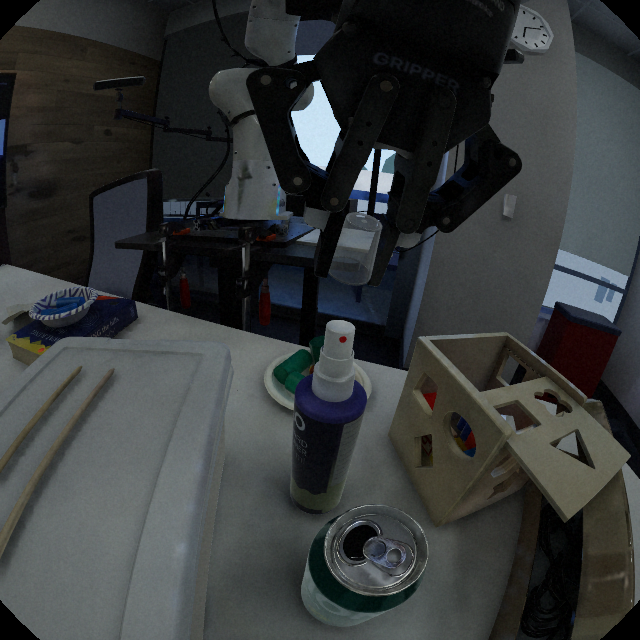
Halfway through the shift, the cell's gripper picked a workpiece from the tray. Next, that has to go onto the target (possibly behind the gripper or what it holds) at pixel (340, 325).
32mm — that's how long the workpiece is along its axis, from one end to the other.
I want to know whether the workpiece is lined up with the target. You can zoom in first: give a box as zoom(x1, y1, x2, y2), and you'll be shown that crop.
zoom(270, 170, 450, 350)
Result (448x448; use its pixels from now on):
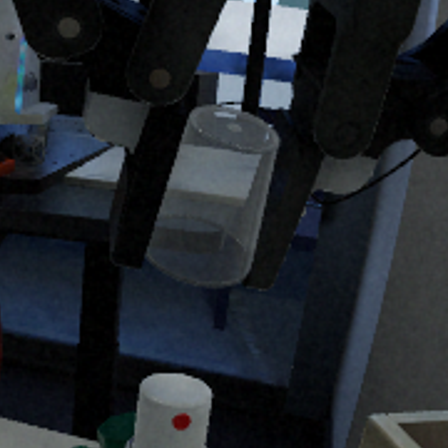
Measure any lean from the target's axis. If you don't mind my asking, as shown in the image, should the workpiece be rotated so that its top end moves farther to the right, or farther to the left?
Its top end should move 9° farther to the left.
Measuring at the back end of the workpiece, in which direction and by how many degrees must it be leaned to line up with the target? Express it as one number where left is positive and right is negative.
+9°
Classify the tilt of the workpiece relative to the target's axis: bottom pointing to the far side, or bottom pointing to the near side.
Far side
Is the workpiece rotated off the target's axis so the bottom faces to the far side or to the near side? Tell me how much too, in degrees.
Far side, 19 deg
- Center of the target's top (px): (176,387)
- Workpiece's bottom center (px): (195,250)
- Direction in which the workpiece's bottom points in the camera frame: [-0.20, 0.69, 0.70]
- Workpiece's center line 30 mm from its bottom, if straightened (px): (212,116)
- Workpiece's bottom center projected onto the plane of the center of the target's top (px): (176,388)
